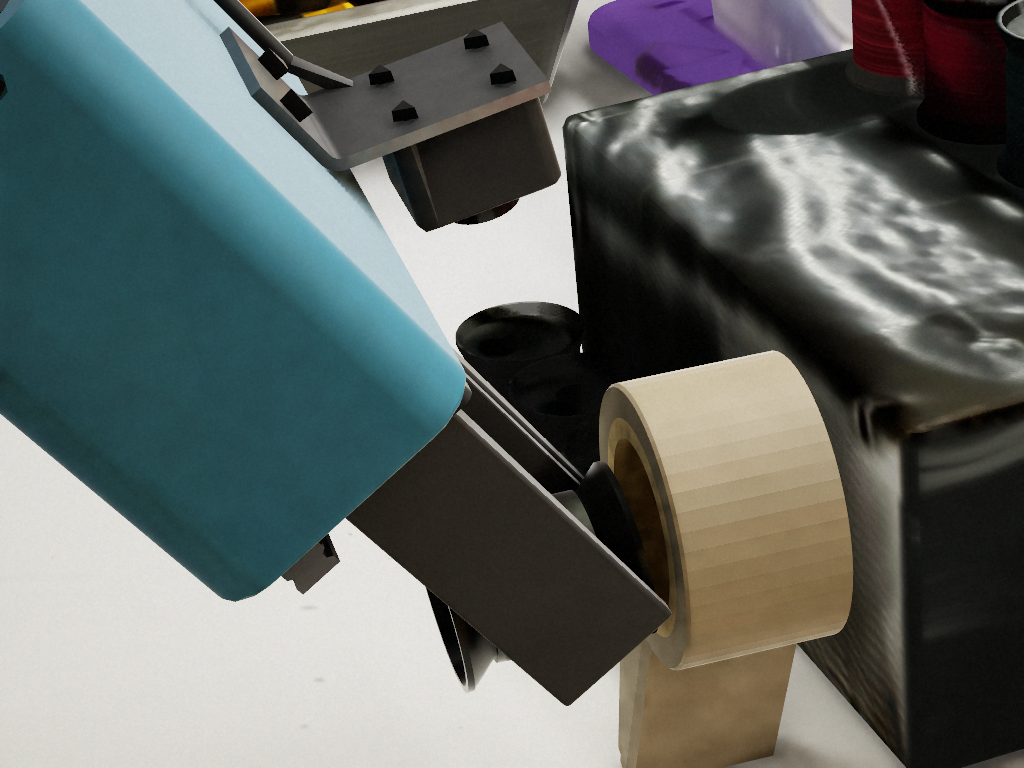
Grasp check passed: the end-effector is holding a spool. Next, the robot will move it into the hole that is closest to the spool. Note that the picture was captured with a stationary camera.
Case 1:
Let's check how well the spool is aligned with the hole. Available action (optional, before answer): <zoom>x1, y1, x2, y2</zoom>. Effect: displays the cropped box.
<zoom>380, 330, 740, 690</zoom>
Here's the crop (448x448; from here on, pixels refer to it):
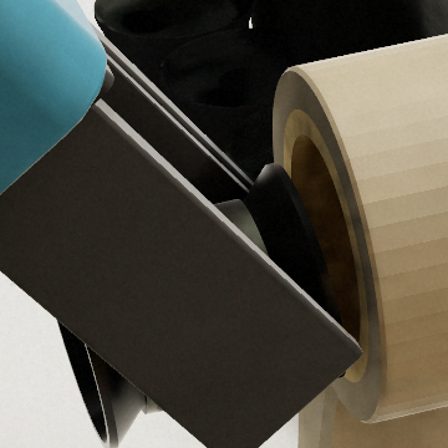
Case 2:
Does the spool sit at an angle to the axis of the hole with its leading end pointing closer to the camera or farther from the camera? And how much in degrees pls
2.8 deg closer
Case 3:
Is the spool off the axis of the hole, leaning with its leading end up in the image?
Yes
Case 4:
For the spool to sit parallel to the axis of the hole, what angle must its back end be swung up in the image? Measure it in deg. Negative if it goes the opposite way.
5.1
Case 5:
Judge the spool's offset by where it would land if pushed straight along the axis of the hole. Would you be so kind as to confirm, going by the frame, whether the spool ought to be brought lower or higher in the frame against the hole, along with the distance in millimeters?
Higher, 2.7 mm
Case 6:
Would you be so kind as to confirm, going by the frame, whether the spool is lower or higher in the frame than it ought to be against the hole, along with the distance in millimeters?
Lower, 2.7 mm
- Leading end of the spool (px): [307, 269]
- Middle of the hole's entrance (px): [324, 245]
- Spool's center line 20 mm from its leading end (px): [170, 312]
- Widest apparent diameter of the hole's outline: 228 px
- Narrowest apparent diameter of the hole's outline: 50 px
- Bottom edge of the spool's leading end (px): [341, 376]
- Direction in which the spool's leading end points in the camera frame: [0.95, -0.29, 0.14]
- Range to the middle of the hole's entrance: 47.8 cm
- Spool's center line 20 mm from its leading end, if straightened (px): [168, 300]
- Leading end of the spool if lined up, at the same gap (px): [300, 251]
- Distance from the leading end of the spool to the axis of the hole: 3.6 mm
